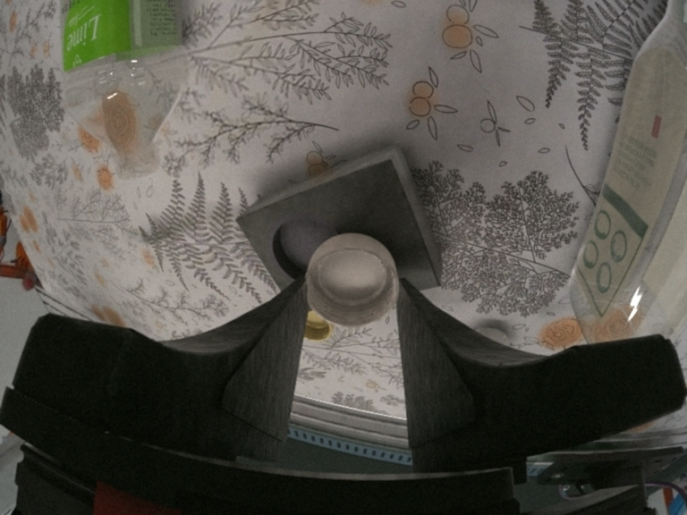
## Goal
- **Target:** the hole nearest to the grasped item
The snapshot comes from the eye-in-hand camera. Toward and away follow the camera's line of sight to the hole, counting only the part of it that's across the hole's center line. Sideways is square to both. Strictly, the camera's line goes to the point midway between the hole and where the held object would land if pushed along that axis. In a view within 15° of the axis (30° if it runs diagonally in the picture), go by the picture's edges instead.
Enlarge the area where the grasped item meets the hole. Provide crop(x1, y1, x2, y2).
crop(200, 100, 490, 390)
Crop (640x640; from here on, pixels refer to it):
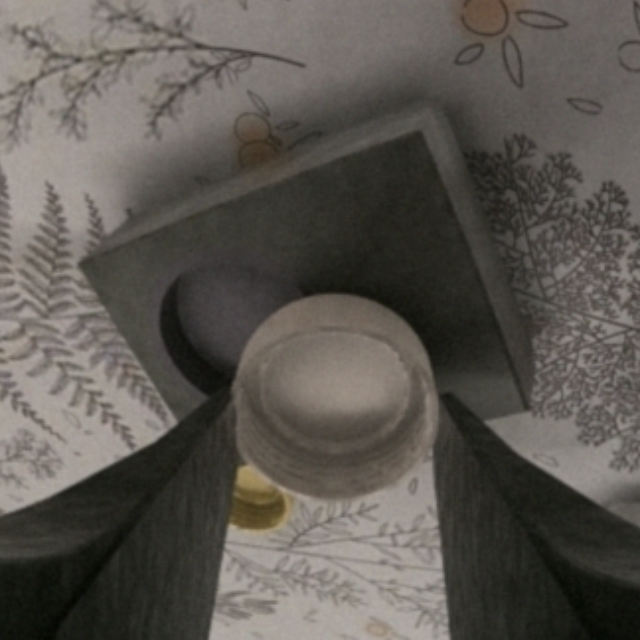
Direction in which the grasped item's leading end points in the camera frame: [0.04, -0.45, 0.89]
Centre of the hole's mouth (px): (241, 341)

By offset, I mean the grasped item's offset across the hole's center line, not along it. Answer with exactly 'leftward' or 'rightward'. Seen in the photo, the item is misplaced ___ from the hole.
rightward

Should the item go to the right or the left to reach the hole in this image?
The left
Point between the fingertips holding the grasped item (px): (335, 380)
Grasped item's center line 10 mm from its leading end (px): (334, 403)
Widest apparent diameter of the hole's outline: 181 px
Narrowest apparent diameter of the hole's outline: 140 px

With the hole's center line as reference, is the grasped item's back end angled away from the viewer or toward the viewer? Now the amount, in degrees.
12 deg toward

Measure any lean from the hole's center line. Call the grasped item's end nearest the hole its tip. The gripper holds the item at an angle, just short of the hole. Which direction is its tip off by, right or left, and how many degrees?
Left, 9 degrees
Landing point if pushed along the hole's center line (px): (343, 358)
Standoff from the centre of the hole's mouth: 7.4 mm
